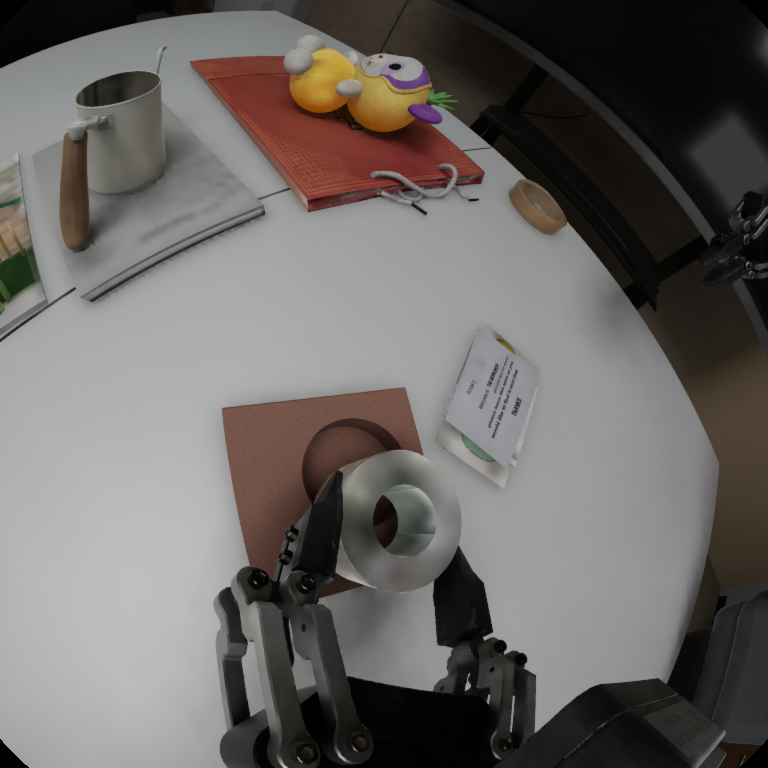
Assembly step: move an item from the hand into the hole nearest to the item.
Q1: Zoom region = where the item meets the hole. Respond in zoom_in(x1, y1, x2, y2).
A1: zoom_in(150, 320, 480, 650)
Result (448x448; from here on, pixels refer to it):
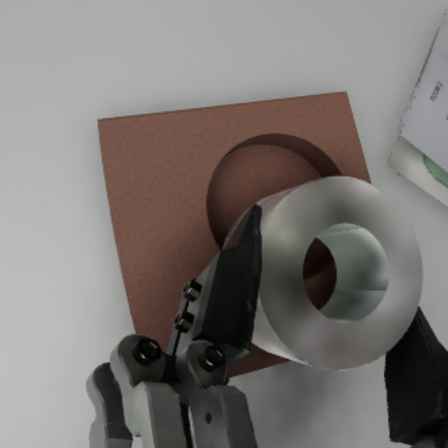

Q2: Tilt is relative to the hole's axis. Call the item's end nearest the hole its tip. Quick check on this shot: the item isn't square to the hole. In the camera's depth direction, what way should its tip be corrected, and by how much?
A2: Away from the camera, 7°

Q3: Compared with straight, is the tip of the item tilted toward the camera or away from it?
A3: The tip is tilted 7° toward the camera.

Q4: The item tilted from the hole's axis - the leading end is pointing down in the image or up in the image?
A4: Up

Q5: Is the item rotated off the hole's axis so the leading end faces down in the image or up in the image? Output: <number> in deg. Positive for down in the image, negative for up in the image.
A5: -2

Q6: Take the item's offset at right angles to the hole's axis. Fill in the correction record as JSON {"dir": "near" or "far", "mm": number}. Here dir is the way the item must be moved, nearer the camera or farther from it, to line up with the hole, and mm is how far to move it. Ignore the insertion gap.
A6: {"dir": "far", "mm": 8.4}

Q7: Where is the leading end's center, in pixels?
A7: (299, 274)

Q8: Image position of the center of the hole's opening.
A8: (282, 206)

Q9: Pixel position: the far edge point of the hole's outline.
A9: (349, 192)

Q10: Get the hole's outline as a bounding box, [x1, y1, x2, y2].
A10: [206, 133, 351, 283]

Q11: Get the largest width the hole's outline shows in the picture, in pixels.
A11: 152

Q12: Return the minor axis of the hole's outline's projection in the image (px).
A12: 142

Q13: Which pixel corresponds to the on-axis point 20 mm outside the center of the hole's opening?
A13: (299, 199)

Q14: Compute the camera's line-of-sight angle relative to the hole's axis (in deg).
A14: 20

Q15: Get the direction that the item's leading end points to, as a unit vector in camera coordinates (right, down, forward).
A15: [-0.49, 0.33, 0.80]

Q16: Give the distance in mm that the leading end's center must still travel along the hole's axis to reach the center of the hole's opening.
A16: 24.2 mm

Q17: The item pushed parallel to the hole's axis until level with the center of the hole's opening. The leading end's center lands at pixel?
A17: (279, 274)

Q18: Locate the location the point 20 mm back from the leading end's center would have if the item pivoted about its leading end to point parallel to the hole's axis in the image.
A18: (321, 273)

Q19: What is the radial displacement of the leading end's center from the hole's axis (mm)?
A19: 29.0
